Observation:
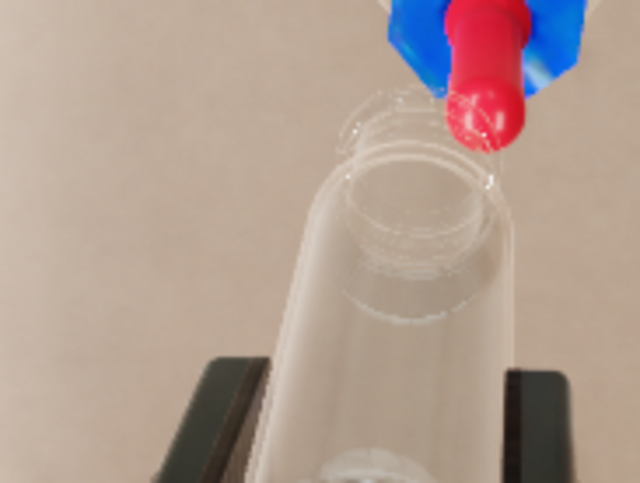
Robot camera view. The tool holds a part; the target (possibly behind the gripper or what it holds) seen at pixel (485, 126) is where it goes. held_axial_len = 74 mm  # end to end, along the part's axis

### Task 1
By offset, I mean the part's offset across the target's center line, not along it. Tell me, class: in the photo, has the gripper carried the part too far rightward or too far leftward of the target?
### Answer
It has carried it too far leftward.
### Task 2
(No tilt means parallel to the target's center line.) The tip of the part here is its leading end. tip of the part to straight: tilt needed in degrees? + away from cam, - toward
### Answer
+6°
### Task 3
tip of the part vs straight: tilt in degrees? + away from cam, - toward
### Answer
-6°
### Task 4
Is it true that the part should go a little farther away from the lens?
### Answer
Yes
